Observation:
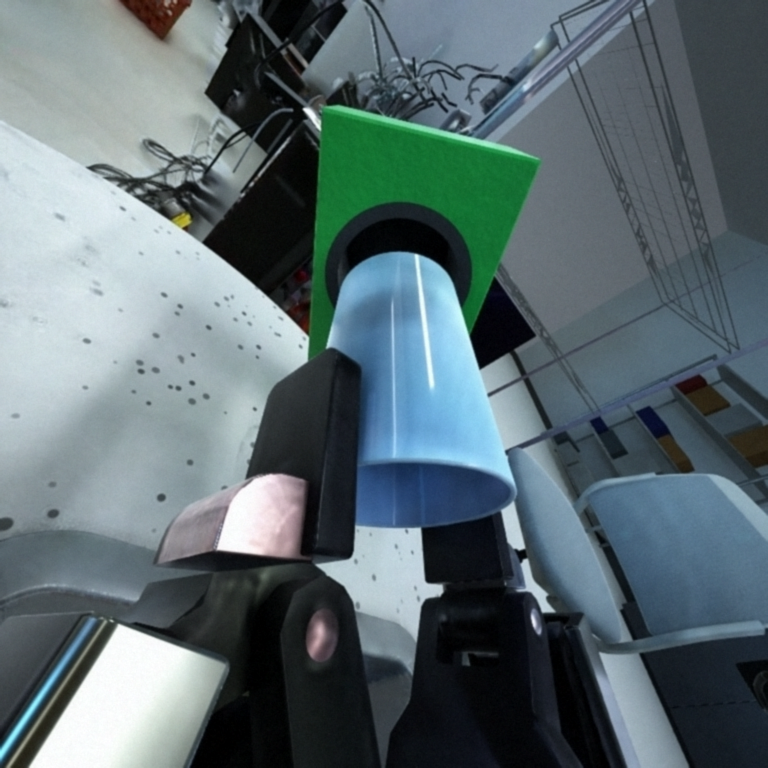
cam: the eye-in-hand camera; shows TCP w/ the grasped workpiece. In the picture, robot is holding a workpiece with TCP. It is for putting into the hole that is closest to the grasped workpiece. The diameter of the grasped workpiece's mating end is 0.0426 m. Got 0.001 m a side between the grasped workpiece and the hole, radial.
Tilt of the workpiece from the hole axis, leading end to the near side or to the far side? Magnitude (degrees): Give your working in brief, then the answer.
If it were straight, the workpiece would be seen about 26° from end-on
It's seen about 41° from end-on
Its back end leans 41 - 26 = 15° to the far side, so its leading end points to the near side
Answer: near side, 15°
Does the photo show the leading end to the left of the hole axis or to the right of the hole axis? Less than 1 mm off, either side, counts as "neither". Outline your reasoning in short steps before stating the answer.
Leading end at (396, 301), hole at (397, 282)
Gap along the axis ≈ 16.4 mm
Pushed straight in, it lands at (396, 281)
Its miss has a component of 1.5 px left
Scale that way ≈ 2.7 px/mm
Offset = 1.5 / 2.7 = 0.6 mm
Answer: neither
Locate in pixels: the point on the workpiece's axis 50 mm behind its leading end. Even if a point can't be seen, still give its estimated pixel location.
(400, 437)
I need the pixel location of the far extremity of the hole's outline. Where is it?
(399, 334)
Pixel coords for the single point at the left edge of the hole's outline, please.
(338, 285)
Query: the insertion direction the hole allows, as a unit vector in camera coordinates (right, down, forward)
[0.02, -0.64, 0.77]
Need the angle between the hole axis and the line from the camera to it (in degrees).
23°
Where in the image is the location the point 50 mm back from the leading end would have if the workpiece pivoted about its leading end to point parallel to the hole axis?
(399, 404)
